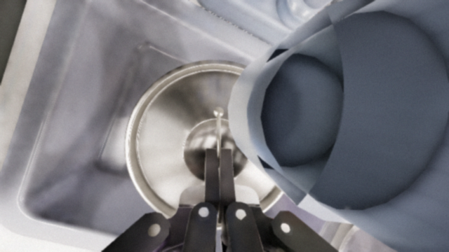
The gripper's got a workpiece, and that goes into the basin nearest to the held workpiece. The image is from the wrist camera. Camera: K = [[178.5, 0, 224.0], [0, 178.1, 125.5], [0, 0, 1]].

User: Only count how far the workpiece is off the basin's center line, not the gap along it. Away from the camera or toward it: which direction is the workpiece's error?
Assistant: Toward the camera.
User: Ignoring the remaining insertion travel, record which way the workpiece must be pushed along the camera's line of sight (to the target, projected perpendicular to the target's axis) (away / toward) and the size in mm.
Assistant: Away, 11.8 mm
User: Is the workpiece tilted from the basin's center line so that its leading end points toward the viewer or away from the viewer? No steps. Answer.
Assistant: away
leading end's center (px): (216, 147)
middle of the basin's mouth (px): (218, 162)
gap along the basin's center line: 2.2 mm
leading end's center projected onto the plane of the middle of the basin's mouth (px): (215, 147)
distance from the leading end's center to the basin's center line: 12.0 mm
